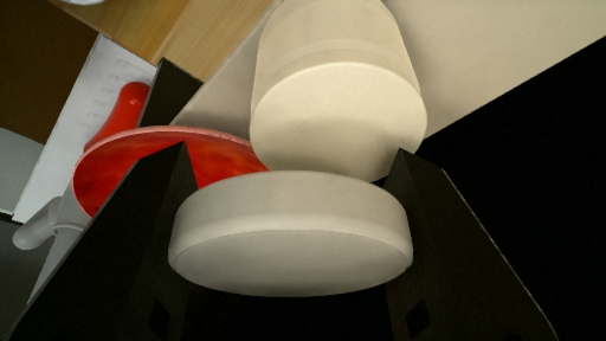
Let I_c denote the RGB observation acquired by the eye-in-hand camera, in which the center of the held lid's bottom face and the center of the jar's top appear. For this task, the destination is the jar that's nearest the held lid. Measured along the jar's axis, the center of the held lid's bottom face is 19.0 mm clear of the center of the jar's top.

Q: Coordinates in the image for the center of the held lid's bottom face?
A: (292, 229)
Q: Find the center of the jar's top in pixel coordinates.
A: (336, 139)
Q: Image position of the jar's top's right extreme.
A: (426, 136)
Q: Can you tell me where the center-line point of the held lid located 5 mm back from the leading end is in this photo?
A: (292, 253)
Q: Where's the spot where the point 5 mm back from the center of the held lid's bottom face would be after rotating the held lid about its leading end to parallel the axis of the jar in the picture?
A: (291, 252)
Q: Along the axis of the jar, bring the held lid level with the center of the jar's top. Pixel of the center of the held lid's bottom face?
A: (293, 158)
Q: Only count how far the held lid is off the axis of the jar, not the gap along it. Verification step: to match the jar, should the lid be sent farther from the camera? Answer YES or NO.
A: NO
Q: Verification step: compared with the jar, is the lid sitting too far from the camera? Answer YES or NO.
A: YES
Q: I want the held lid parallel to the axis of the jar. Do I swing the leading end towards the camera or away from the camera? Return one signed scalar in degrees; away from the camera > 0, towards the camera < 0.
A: 6
